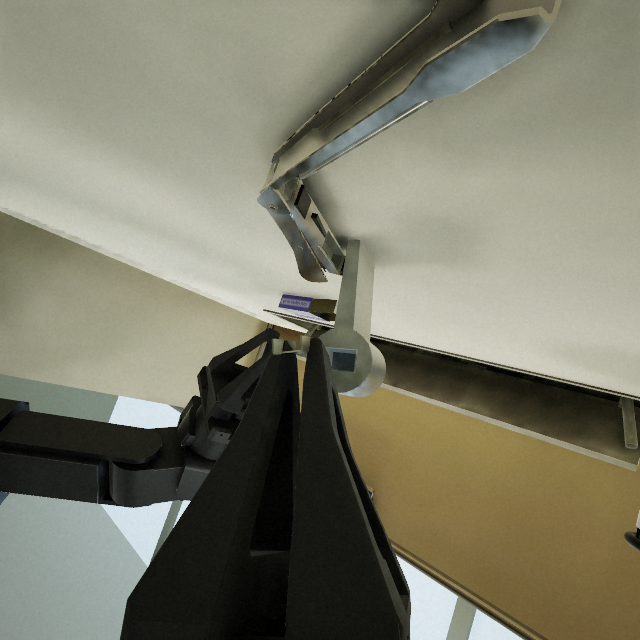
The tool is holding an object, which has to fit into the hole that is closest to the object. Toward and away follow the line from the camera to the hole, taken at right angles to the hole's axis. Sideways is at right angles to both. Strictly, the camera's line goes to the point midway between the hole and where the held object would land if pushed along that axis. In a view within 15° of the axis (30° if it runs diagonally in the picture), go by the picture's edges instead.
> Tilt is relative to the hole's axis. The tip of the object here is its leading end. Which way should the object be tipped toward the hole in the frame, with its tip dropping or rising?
dropping

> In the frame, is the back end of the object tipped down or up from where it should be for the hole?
down

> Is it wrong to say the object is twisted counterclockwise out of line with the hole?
No

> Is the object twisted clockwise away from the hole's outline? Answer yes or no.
No

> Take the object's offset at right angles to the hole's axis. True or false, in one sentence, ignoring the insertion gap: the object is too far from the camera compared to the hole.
True, it is too far from the camera.

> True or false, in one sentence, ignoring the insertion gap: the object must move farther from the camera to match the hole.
False, it must not move farther from the camera.

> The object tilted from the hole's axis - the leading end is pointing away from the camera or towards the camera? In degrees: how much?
10° away

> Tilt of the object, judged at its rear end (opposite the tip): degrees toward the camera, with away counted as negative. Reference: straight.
10°

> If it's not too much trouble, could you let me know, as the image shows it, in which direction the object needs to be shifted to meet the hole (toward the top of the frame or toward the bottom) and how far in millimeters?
Toward the top of the frame, 1 mm

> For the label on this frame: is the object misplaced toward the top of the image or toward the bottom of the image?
Bottom

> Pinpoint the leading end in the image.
x=307, y=346

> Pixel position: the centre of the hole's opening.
x=339, y=359

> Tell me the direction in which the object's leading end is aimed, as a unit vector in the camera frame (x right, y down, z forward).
[0.20, 0.08, 0.98]

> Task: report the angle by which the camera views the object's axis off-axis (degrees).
13

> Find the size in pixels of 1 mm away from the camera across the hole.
2.3

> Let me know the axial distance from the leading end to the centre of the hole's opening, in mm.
36

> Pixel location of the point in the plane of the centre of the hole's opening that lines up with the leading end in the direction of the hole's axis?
x=335, y=359

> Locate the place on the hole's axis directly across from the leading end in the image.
x=312, y=346

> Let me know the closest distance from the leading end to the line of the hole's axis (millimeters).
2
